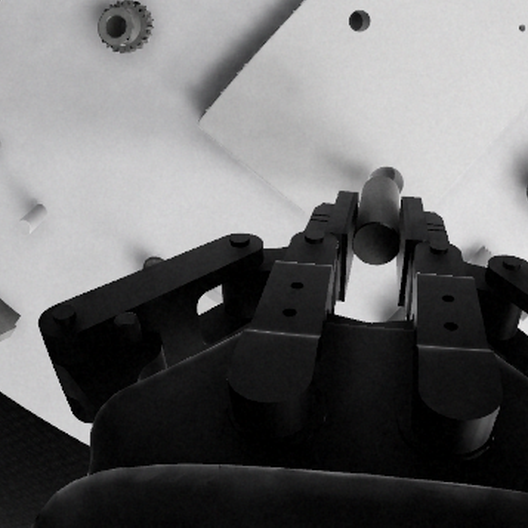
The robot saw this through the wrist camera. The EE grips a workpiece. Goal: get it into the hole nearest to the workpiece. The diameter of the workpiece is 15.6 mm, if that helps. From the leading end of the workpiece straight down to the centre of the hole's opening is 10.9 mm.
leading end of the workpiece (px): (380, 193)
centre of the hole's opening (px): (385, 184)
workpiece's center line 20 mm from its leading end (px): (379, 210)
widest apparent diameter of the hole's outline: 38 px
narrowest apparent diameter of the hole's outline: 34 px
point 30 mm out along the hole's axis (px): (405, 210)
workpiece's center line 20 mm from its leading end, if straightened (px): (394, 211)
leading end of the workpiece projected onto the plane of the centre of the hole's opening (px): (374, 184)
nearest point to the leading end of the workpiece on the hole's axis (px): (392, 193)
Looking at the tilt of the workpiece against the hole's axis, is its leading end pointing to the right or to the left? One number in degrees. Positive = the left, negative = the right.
-16
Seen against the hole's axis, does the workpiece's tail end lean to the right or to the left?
left
